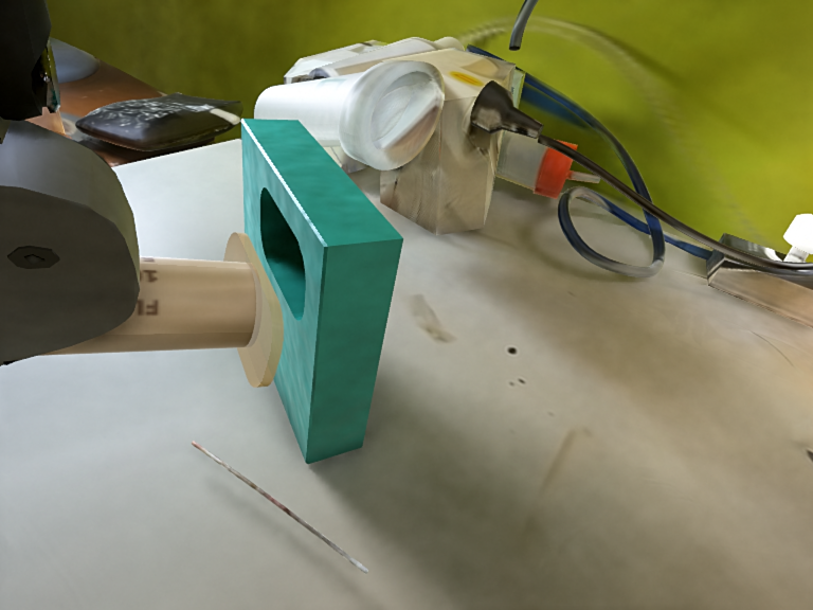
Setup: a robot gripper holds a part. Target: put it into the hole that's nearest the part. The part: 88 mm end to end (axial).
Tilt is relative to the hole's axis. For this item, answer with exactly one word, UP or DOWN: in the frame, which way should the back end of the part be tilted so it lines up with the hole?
DOWN

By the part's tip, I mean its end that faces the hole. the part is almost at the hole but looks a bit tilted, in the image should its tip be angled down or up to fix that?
its tip should be angled up.

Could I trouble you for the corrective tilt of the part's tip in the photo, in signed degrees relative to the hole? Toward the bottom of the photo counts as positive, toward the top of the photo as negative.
-10°

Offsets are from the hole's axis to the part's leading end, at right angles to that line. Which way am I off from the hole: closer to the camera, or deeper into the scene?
Closer to the camera.

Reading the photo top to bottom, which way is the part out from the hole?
Toward the bottom

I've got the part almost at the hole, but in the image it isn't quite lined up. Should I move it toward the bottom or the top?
top

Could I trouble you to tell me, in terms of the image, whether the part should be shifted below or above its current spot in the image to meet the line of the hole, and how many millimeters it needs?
Above, 11.9 mm

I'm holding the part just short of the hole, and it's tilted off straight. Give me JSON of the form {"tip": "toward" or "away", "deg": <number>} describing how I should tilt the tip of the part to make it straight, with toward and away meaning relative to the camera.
{"tip": "toward", "deg": 7}
